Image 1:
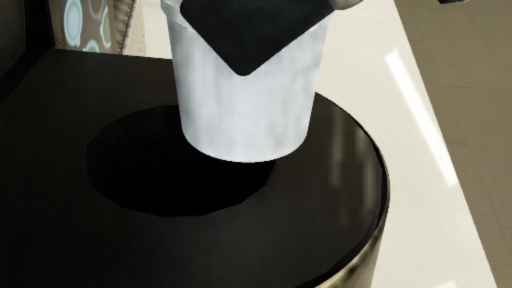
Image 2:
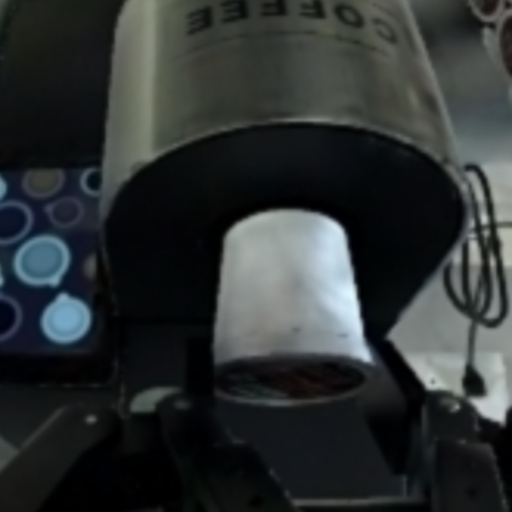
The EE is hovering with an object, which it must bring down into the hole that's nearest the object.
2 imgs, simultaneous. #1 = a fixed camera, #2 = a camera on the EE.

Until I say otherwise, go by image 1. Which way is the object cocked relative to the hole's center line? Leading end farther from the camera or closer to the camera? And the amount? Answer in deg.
Closer, 1.9°
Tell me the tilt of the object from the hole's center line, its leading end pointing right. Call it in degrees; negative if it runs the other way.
1.1
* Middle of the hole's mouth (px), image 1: (181, 154)
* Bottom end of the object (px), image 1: (244, 131)
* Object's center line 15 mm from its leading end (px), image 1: (245, 85)
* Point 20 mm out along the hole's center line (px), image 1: (179, 95)
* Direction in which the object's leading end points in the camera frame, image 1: [-0.03, 0.84, 0.55]
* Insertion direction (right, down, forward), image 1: [-0.05, 0.82, 0.57]
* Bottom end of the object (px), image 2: (284, 236)
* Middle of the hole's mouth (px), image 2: (283, 244)
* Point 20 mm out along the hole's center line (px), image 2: (287, 299)
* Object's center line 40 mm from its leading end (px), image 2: (289, 364)
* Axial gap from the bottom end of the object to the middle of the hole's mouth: 8 mm
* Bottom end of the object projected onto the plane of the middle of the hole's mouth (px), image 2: (282, 214)
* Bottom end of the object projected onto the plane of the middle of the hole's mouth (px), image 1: (243, 153)
